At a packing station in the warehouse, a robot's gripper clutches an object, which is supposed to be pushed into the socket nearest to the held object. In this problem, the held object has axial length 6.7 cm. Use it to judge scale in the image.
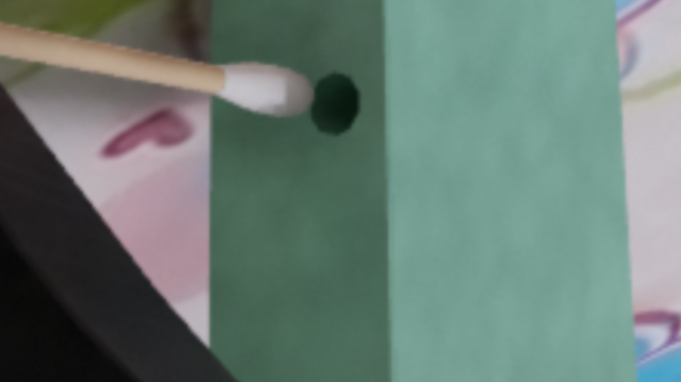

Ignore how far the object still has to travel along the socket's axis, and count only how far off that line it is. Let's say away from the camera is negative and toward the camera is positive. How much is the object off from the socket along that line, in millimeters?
-3 mm
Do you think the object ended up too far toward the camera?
No
